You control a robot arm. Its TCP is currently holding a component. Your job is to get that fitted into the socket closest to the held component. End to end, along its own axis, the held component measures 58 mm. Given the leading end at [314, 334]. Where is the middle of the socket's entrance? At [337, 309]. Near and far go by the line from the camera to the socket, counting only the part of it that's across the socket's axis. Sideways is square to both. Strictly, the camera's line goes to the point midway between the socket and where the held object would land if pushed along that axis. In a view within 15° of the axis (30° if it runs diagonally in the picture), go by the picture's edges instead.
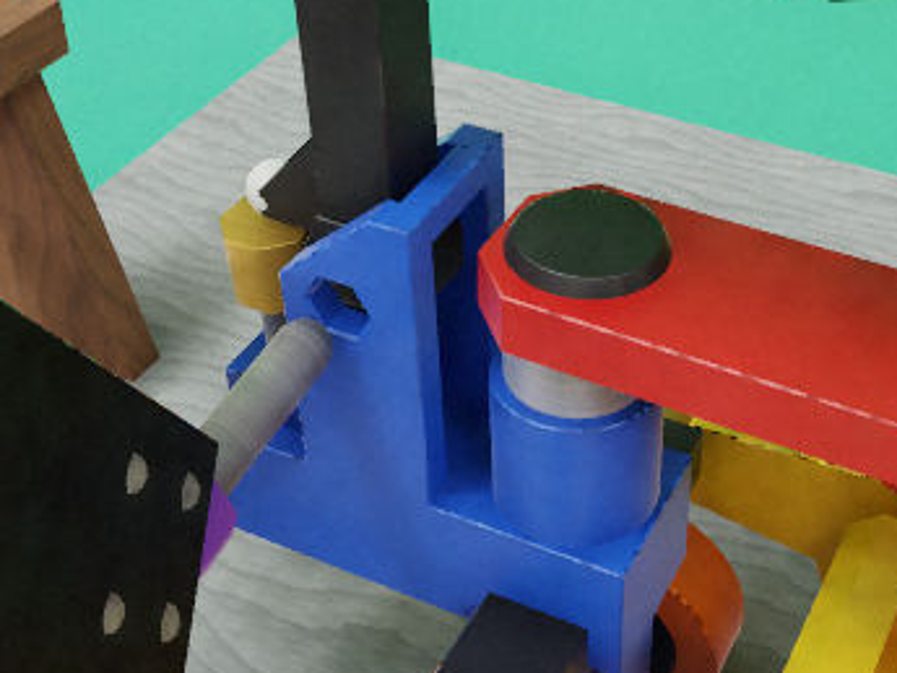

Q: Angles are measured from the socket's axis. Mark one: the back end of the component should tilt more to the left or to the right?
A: left
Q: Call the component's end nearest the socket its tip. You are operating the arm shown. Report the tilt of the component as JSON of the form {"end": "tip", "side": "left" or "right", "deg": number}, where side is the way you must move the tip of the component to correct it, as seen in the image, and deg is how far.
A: {"end": "tip", "side": "right", "deg": 4}
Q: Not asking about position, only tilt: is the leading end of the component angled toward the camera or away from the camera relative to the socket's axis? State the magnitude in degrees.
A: toward, 2°
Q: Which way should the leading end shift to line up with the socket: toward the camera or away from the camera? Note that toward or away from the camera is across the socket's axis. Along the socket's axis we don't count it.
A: toward
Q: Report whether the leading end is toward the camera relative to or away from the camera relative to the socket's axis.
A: away
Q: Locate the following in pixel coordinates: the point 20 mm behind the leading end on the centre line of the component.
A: [233, 436]
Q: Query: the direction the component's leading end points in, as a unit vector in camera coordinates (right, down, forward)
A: [0.43, -0.61, 0.66]
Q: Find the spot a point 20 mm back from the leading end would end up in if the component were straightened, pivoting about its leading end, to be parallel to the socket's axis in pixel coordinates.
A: [226, 427]
